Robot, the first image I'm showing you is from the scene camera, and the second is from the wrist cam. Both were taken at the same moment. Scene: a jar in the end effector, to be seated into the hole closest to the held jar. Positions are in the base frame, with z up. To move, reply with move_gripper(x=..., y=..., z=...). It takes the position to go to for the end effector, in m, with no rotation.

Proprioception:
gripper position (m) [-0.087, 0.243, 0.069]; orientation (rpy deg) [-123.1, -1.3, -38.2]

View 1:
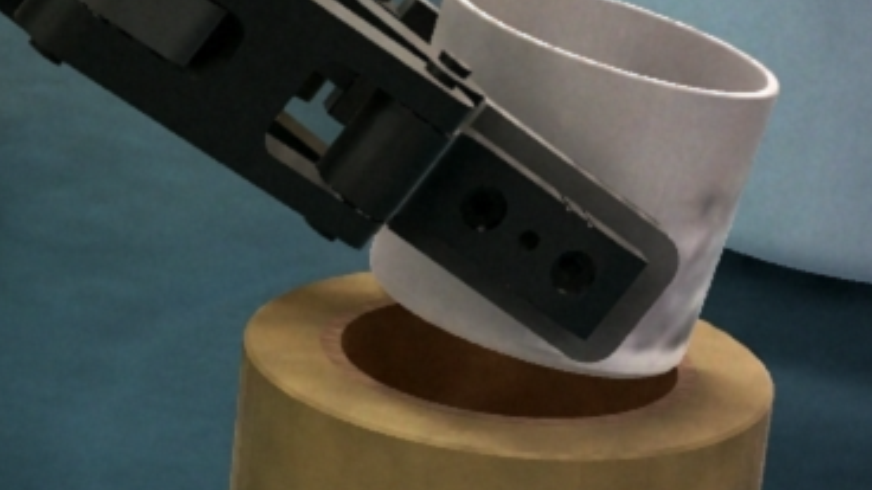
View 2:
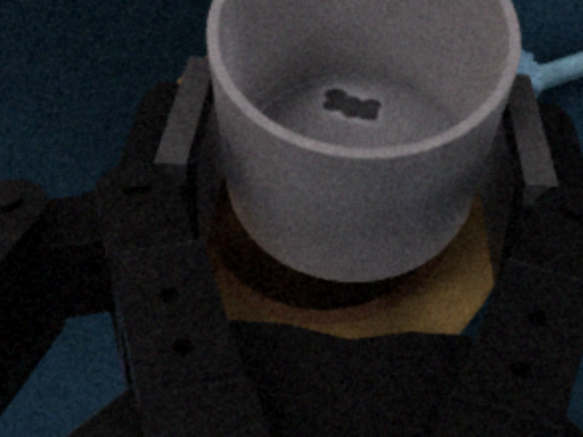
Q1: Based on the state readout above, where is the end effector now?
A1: [-0.087, 0.243, 0.069]
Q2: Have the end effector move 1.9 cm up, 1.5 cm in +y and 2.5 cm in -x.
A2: move_gripper(x=-0.112, y=0.258, z=0.088)
